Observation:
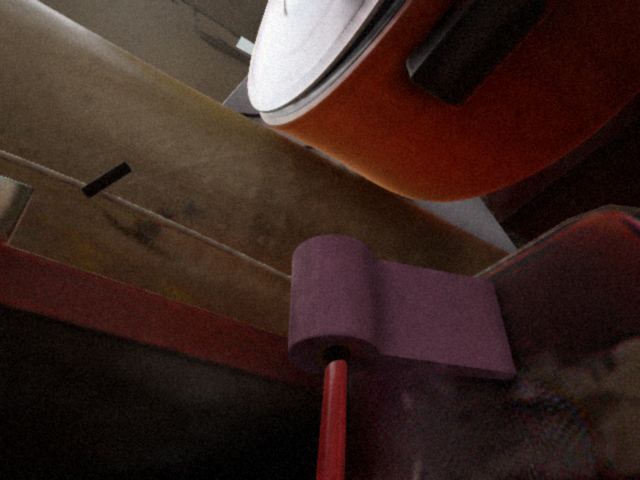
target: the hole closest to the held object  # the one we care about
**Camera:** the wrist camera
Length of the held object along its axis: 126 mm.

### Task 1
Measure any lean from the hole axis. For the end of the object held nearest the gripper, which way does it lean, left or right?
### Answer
left
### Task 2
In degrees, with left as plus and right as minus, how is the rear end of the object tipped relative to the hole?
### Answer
+3.1°
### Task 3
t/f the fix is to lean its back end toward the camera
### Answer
false
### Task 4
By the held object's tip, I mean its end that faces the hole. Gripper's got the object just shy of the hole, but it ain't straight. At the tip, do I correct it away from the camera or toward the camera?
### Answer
Toward
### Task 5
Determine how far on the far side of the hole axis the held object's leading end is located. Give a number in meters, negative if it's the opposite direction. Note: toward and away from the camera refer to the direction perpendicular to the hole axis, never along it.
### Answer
-0.0107
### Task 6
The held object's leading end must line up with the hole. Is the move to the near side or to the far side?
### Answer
far side
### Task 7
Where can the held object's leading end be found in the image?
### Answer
(335, 368)
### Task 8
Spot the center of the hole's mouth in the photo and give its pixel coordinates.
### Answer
(333, 356)
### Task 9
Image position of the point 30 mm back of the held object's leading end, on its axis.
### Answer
(331, 458)
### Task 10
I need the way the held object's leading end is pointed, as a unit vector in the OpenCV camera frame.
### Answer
[0.06, -0.68, 0.73]
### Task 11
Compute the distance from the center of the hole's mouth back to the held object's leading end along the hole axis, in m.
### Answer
0.0095 m
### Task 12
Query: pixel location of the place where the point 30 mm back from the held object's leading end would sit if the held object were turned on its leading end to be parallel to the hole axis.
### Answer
(337, 463)
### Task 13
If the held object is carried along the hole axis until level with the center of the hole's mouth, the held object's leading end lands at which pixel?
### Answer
(335, 343)
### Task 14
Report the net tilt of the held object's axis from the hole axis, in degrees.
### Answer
8.8°
